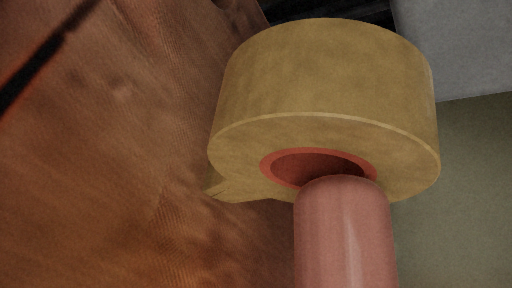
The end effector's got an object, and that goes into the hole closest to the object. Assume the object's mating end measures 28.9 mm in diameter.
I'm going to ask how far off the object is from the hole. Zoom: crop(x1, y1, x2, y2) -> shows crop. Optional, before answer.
crop(210, 28, 470, 288)
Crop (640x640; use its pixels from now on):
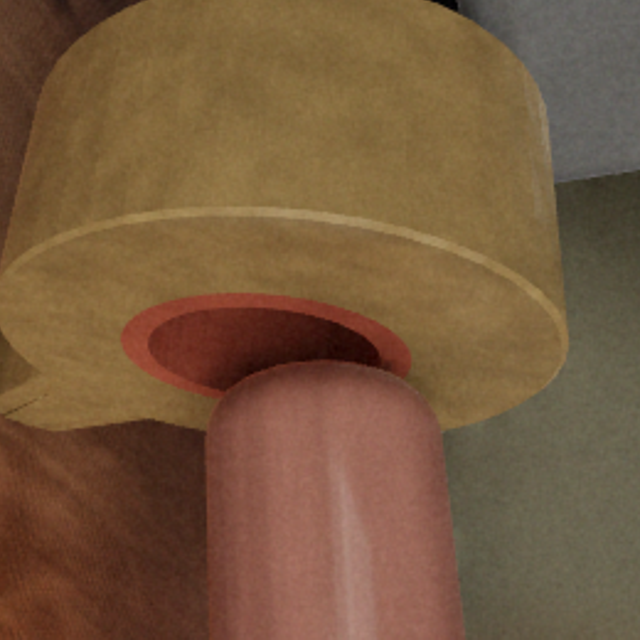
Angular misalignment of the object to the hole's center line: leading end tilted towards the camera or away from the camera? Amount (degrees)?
towards, 7°
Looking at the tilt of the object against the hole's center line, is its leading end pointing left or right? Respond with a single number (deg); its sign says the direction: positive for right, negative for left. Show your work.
Leading end at x=315, y=369
20 mm back along its center line: x=325, y=528
If it were straight, that would be at x=308, y=524
The difference has a component of 18.5 px right
At about 8.51 px/mm, that's 18.5 / 8.51 = 2.2 mm
Its tail end leans asin(2.2 / 20) = 6° that way, so its leading end points left
So: -6
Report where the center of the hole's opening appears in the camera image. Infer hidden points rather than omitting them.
x=261, y=357
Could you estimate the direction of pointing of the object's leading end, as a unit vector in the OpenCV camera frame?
[0.02, -0.93, 0.35]
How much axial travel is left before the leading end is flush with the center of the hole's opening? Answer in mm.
2.2 mm
